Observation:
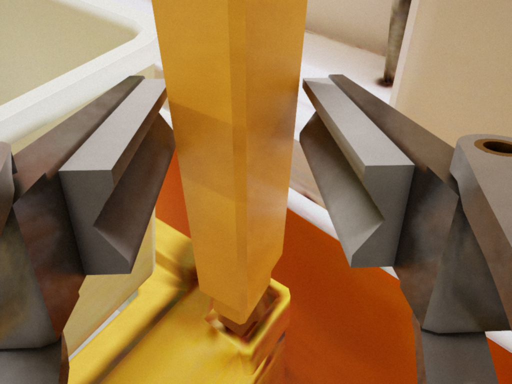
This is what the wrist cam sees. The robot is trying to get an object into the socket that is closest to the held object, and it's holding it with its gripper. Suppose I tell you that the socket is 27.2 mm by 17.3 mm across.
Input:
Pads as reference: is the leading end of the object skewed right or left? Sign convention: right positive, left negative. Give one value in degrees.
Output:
0

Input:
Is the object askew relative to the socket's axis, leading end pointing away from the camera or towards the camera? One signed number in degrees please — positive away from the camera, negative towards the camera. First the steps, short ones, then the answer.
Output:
If it were straight, the object would be seen about 31° from end-on
It's seen about 31° from end-on
Its top leans 31 - 31 = 0°
Answer: 0

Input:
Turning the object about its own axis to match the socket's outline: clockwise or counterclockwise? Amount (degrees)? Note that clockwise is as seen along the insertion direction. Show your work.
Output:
Across its leading end, its midline runs from [227, 285] to [258, 301]
Matched to the socket, that would run from [228, 284] to [257, 303]
So it's rolled about 7° counterclockwise
Answer: clockwise, 7 degrees

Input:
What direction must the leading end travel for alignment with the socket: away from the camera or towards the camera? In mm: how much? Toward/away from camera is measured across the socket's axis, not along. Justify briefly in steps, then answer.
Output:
Leading end at [242, 293], socket at [247, 305]
Gap along the axis ≈ 9.8 mm
Pushed straight in, it lands at [244, 305]
Its miss has a component of 0.9 px away from the camera
Scale that way ≈ 1.98 px/mm
Offset = 0.9 / 1.98 = 0.5 mm
Answer: towards, 0.5 mm

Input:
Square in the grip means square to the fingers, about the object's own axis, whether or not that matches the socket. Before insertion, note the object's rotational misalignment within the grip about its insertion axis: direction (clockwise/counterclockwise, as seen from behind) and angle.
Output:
Clockwise, 32°

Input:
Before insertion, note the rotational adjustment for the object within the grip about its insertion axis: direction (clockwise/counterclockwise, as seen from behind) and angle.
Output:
Counterclockwise, 32°

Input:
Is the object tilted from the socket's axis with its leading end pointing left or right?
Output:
left

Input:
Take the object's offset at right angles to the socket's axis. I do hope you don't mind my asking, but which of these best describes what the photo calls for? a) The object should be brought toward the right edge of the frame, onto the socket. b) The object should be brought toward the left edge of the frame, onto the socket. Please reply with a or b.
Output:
a
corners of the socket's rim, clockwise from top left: [250, 275], [280, 293], [244, 339], [214, 317]
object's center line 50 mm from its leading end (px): [240, 218]
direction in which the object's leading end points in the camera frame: [-0.01, 0.71, 0.71]
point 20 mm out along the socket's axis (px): [244, 281]
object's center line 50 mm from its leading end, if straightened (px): [232, 217]
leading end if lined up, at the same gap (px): [246, 294]
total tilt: 3 degrees
